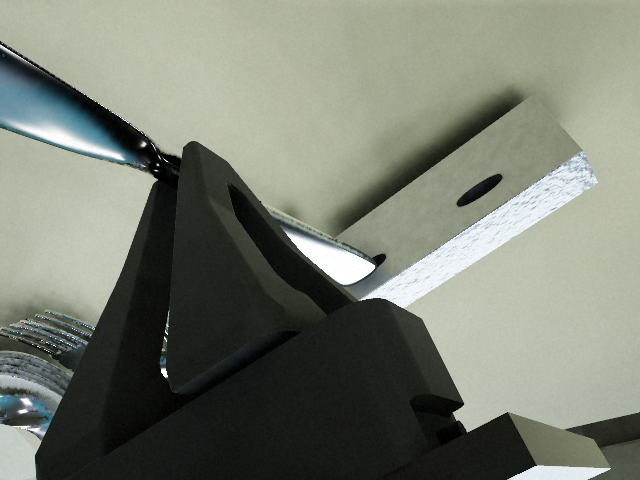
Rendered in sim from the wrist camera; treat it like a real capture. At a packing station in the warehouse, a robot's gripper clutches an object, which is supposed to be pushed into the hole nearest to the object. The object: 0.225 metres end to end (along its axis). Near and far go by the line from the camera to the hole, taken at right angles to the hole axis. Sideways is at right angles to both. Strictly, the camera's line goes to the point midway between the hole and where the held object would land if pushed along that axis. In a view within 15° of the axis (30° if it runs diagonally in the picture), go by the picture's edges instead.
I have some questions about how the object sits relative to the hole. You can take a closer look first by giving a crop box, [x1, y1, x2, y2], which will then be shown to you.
[280, 200, 420, 340]
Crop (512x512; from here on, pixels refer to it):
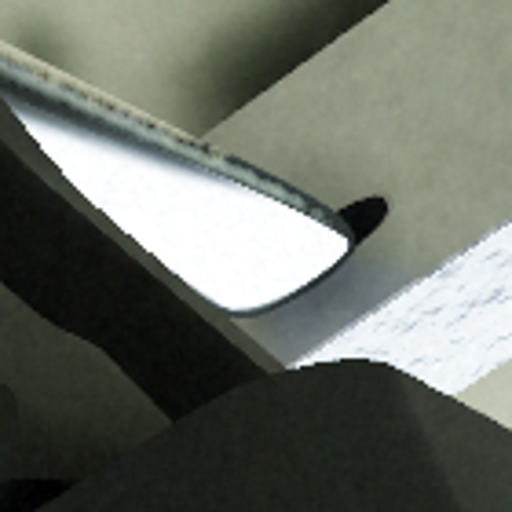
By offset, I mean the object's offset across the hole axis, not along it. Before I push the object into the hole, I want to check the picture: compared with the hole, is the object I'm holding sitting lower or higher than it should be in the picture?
lower
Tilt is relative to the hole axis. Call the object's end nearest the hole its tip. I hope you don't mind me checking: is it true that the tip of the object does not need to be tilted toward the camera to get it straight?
No
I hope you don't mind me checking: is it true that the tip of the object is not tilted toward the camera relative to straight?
Yes
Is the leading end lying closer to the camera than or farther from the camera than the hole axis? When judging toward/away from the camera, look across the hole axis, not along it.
closer
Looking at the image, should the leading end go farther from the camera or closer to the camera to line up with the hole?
farther
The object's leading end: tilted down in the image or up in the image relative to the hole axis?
up
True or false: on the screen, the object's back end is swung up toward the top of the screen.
False
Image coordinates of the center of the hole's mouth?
[315, 249]
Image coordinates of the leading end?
[308, 284]
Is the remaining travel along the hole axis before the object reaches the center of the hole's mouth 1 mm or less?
yes
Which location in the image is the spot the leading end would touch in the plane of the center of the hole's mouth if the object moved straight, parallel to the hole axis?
[309, 284]
